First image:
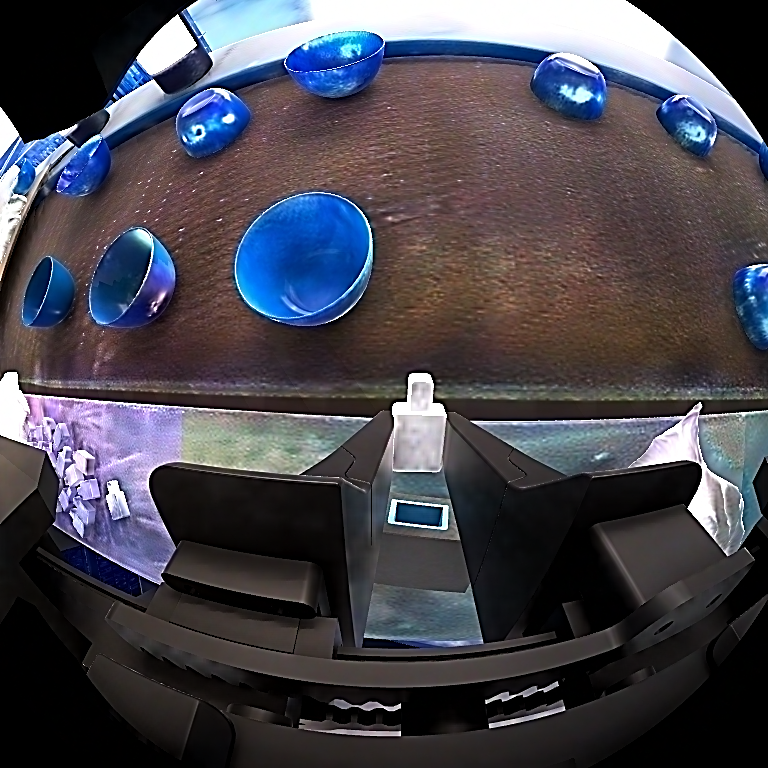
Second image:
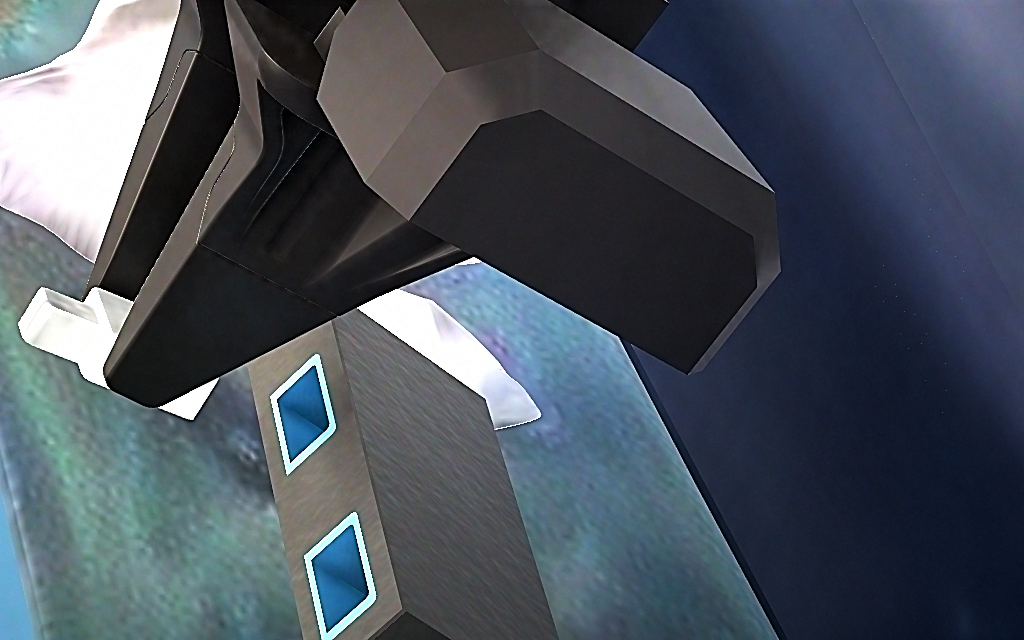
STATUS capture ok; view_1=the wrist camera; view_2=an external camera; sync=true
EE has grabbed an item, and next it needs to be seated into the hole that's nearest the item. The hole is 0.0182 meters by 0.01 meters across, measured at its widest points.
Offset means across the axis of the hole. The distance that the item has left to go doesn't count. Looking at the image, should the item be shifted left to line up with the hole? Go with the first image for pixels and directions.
No
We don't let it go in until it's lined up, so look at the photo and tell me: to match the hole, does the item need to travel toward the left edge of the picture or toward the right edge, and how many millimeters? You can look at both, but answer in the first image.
Toward the right edge, 3.8 mm
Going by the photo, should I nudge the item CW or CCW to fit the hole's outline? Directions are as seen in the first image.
Nudge it 7° CW.
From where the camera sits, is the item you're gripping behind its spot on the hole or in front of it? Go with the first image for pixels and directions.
Behind
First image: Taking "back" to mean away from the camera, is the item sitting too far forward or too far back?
too far back
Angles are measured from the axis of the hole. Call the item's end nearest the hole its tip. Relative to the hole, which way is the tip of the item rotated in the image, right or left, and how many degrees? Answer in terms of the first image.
Right, 3 degrees
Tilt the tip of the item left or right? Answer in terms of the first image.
Left
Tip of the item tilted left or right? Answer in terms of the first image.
Right
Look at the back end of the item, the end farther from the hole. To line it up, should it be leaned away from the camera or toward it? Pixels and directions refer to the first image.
Toward it
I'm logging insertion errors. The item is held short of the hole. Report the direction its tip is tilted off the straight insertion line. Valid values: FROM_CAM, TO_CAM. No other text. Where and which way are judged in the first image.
TO_CAM
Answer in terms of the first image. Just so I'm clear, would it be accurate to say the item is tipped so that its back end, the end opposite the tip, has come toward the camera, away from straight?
No
